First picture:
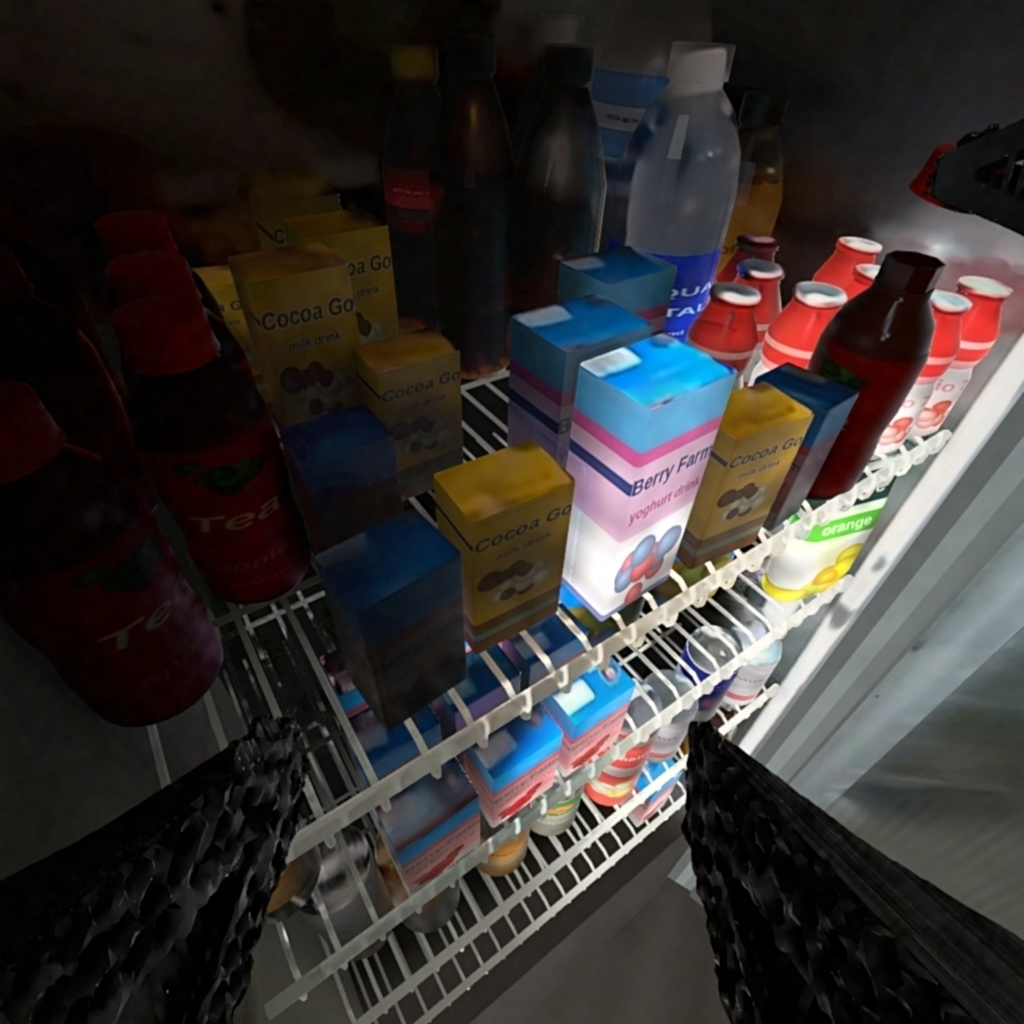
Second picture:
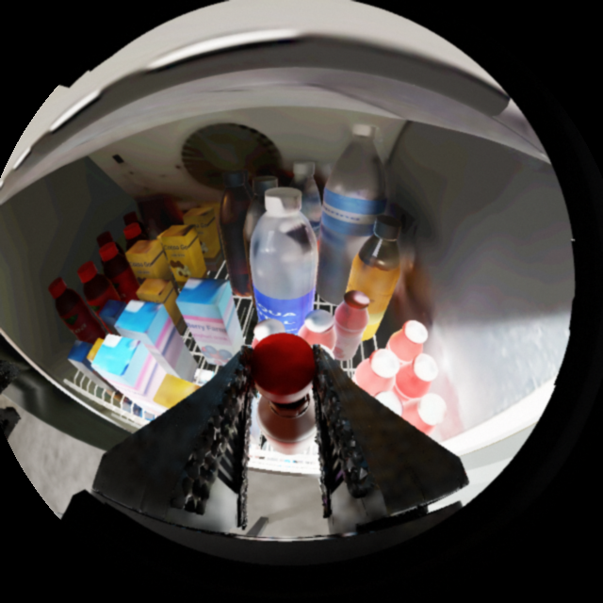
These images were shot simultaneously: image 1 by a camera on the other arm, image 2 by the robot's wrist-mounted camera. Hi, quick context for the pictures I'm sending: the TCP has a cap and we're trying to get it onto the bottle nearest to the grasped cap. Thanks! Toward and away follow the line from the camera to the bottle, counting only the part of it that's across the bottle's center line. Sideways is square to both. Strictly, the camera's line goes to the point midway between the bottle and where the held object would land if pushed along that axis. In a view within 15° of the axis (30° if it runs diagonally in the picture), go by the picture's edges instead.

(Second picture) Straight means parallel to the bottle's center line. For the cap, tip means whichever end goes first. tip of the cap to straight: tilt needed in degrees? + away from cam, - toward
-10°
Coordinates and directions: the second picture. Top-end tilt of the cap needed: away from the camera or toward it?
The top end needs tilting 10° away from the camera.
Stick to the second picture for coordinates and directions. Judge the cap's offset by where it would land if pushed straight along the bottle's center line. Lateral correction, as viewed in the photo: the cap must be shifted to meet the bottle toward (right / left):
Right
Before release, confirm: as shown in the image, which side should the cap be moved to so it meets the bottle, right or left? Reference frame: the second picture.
Right
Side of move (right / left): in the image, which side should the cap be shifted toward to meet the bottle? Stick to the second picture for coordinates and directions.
Right
